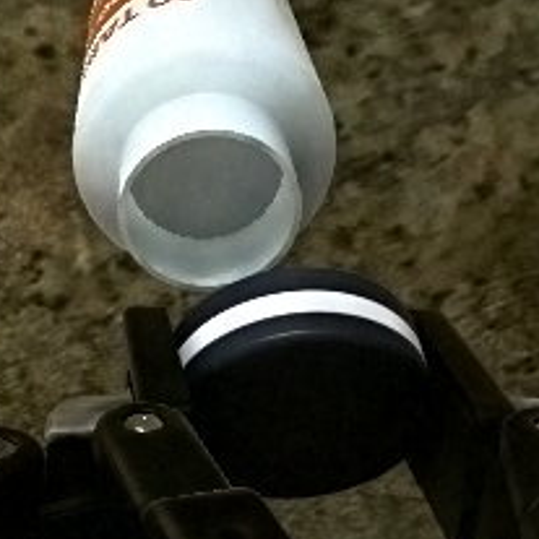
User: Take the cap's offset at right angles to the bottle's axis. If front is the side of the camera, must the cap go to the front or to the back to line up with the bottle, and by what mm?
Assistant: To the front, 15.6 mm.
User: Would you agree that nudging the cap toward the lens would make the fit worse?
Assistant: No
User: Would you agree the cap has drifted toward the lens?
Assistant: No
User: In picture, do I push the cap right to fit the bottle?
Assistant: No
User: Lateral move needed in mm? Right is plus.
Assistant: -9.2 mm
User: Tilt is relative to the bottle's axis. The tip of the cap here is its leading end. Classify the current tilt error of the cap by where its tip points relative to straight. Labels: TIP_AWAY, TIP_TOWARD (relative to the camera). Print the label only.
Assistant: TIP_TOWARD
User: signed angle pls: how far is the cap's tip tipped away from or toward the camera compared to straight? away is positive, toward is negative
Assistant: -12°
